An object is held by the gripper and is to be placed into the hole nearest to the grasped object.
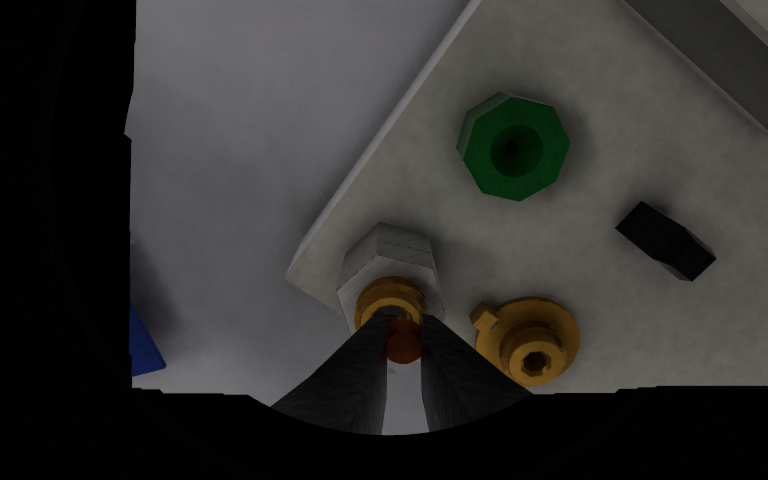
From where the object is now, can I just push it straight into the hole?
Not yet. Shift the object 3 mm to the left and 6 mm away from the viewer. Then guide it straight in.
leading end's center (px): [402, 334]
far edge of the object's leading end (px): [402, 352]
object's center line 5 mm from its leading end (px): [403, 344]
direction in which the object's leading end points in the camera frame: [0.01, -0.35, 0.94]
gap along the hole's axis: 14 mm
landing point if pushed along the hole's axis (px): [402, 309]
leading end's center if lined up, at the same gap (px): [390, 351]
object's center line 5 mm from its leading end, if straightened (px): [403, 344]
